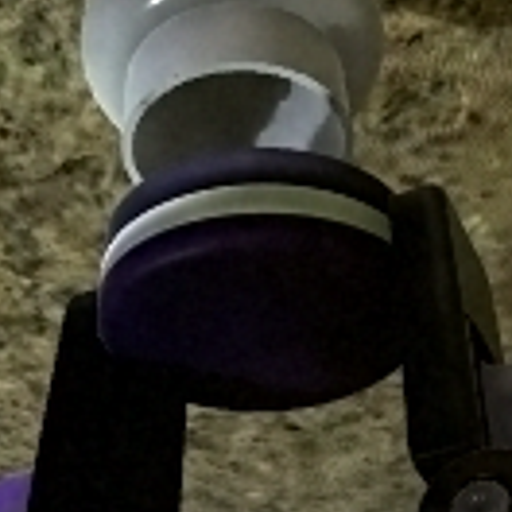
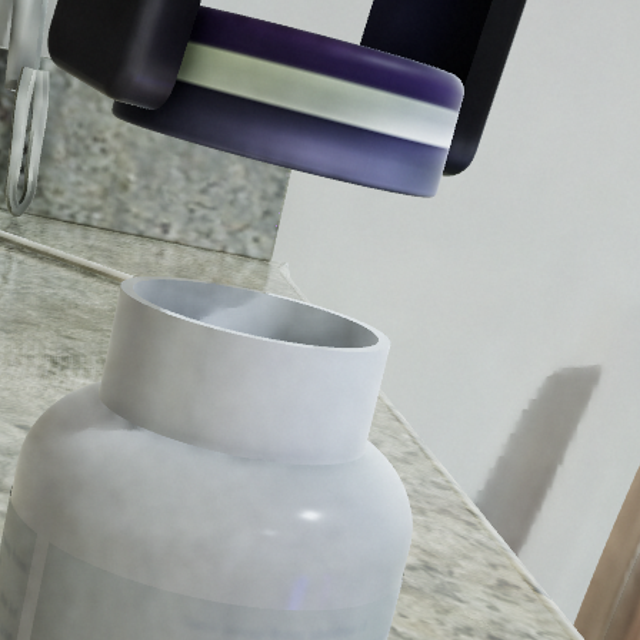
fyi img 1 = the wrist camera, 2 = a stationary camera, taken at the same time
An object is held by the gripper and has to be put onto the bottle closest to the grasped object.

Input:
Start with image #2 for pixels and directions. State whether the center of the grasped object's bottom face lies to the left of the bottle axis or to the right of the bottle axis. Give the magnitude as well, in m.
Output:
left, 0.0020 m

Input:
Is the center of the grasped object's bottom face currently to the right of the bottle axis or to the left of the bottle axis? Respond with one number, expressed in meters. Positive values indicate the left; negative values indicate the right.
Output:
+0.0020

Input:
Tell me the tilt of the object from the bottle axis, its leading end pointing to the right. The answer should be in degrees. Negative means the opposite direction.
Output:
-2.0

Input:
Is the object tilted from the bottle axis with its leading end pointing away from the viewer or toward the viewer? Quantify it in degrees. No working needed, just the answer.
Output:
toward, 1.0 degrees
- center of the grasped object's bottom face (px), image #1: (260,250)
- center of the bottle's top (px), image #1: (238,151)
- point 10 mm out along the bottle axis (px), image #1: (241,202)
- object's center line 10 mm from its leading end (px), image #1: (262,313)
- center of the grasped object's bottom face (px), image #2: (273,156)
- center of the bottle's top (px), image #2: (256,312)
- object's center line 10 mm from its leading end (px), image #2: (294,73)
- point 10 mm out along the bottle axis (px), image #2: (273,233)
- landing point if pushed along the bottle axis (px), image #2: (239,309)
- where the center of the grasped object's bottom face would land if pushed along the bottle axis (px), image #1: (253,148)
